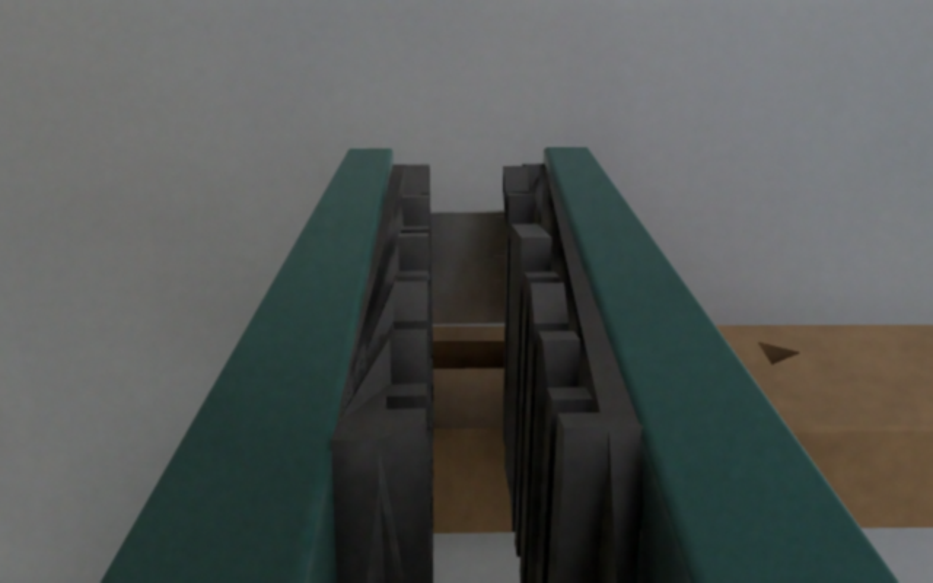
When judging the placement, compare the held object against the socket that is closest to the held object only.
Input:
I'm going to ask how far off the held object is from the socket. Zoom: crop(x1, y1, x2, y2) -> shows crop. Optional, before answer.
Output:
crop(350, 160, 710, 520)
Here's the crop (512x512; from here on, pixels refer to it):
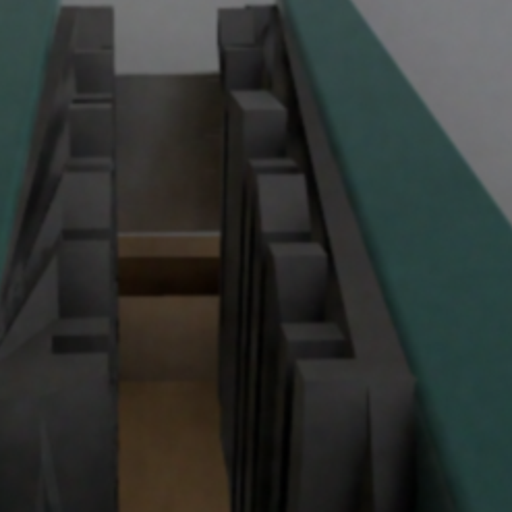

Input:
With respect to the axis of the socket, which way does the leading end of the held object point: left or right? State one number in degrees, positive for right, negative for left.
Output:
0

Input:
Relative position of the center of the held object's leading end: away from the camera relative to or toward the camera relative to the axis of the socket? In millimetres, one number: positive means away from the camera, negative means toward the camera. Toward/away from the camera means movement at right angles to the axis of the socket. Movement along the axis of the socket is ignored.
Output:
-2.3

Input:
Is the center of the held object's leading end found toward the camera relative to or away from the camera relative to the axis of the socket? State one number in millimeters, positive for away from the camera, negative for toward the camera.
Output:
-2.3

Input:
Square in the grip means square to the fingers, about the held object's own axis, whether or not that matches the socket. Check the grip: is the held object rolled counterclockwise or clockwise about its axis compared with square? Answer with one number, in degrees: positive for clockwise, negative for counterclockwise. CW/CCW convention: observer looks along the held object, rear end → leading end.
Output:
-1

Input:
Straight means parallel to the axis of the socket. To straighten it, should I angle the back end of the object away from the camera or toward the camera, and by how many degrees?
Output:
Away from the camera, 9 degrees

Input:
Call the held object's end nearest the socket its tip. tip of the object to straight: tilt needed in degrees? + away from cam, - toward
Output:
-9°

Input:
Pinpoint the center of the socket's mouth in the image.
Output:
(162, 276)

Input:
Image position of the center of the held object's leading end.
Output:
(161, 212)

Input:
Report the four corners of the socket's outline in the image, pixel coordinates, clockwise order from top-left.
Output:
(99, 257), (222, 256), (227, 295), (98, 296)

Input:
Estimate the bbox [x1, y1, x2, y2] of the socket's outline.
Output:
[98, 256, 227, 296]

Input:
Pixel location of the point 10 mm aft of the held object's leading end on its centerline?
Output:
(161, 98)

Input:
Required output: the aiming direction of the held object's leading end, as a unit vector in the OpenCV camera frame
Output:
[0.00, 0.79, 0.61]

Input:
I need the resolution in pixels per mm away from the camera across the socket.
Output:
6.9

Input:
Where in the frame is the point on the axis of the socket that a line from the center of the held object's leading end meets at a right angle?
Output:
(163, 197)

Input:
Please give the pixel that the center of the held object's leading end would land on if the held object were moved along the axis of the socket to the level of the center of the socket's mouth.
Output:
(160, 292)
